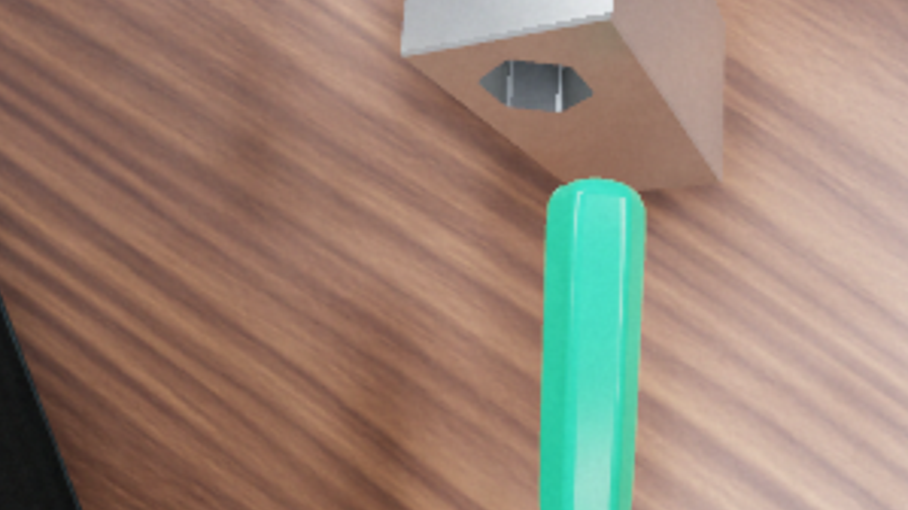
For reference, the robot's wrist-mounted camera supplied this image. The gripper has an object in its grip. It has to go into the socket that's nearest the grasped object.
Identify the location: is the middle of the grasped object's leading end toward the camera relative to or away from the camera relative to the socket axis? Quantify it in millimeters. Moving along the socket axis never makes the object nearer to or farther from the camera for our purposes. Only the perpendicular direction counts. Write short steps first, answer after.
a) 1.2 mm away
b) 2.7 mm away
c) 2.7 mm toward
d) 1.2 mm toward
Leading end at (597, 184), socket at (536, 87)
Gap along the axis ≈ 13.0 mm
Pushed straight in, it lands at (602, 82)
Its miss has a component of 10.3 px toward the camera
Scale that way ≈ 3.82 px/mm
Offset = 10.3 / 3.82 = 2.7 mm
So: c
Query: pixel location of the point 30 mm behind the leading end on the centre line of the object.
(587, 440)
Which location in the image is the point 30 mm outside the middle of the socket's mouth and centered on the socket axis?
(522, 325)
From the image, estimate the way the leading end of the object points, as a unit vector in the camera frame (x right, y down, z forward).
[0.03, -0.99, 0.13]
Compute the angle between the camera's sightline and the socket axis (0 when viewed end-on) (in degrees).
64°
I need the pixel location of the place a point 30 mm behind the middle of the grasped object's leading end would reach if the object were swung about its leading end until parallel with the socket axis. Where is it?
(586, 440)
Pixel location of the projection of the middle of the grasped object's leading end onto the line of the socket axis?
(530, 187)
